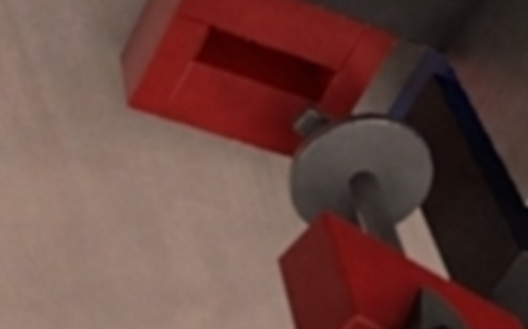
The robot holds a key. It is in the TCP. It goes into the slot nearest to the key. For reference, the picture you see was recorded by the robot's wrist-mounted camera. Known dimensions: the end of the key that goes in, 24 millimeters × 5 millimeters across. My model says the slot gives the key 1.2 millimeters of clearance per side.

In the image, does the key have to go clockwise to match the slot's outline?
No.
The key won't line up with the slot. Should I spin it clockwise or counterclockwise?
Spin it 13.0° counterclockwise.
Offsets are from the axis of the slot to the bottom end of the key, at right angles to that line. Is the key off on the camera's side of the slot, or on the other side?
the other side
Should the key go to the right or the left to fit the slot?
It should go to the left.
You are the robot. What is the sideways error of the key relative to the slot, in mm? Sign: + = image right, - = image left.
+9.7 mm
